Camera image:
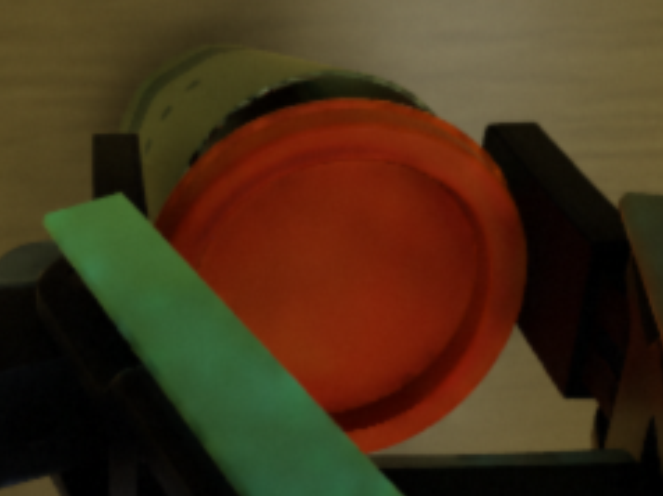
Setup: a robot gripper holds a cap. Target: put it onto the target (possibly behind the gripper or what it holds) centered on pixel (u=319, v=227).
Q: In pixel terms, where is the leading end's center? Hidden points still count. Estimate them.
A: (329, 277)
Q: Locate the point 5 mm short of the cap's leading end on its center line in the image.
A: (337, 294)
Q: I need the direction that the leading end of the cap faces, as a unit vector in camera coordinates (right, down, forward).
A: [-0.02, -0.37, 0.93]
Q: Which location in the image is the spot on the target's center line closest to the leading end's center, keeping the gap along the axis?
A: (340, 246)
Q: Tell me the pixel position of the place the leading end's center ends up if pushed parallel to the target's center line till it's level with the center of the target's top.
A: (308, 257)
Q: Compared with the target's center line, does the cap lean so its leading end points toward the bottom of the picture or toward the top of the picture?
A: up
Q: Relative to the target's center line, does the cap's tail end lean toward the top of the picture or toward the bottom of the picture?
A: down
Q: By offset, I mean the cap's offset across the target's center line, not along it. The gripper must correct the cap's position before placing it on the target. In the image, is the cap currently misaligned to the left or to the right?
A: To the left
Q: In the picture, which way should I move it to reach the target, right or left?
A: right
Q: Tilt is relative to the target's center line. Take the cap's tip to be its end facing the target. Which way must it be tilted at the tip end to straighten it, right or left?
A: left
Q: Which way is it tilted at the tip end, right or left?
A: right
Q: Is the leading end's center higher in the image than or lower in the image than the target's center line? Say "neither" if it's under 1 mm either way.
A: lower
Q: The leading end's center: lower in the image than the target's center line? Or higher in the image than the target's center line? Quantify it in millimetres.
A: 4.4 mm lower
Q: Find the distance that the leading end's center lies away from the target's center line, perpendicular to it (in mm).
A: 4.6
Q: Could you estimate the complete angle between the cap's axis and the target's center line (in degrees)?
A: 9
